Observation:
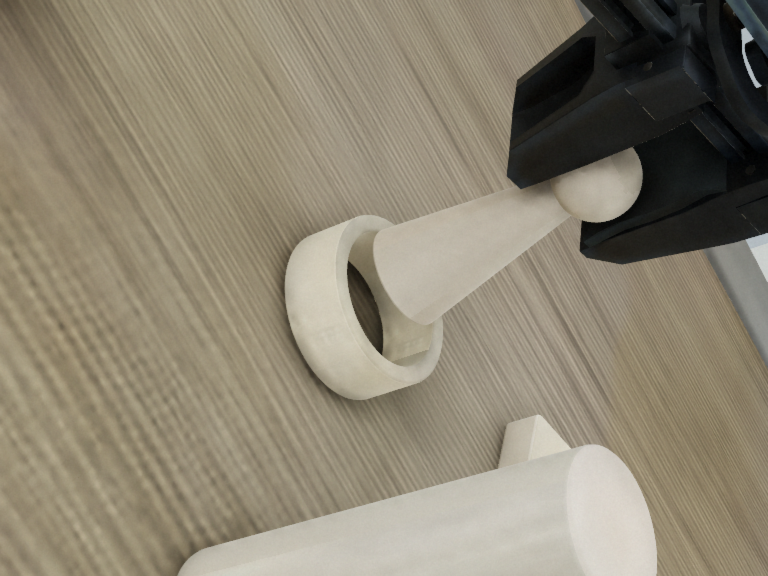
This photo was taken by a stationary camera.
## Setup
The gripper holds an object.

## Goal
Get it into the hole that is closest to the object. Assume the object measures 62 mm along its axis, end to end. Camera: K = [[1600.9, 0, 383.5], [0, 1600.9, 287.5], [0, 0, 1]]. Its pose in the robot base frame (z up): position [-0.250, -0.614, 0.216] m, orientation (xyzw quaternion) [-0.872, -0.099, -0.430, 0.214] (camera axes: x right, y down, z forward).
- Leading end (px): [404, 277]
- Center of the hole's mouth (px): [392, 298]
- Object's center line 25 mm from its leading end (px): [493, 230]
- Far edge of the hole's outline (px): [426, 285]
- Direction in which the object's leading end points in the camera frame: [-0.79, 0.42, 0.45]
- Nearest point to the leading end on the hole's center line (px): [410, 291]
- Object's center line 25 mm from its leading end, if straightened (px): [494, 244]
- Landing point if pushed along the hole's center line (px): [385, 284]
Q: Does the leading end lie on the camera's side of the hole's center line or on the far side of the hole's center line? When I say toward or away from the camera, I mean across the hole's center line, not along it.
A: Camera's side
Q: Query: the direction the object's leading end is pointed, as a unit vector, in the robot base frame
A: [-0.01, -0.15, -0.99]
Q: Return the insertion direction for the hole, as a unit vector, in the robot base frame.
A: [0.00, 0.00, -1.00]
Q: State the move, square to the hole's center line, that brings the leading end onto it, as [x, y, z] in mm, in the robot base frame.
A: [2.5, -2.6, 0.0]
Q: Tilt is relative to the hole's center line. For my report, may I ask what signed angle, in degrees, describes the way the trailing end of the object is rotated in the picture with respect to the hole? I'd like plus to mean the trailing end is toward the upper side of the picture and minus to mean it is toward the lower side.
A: +7°
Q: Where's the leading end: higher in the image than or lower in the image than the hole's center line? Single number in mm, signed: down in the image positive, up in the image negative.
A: -4
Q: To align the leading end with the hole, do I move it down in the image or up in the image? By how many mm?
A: 4 mm down
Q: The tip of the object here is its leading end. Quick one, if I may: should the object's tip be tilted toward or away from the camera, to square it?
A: Away
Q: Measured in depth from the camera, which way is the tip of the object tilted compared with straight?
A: Toward the camera
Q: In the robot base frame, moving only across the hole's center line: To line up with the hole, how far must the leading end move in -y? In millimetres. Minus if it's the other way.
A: 3
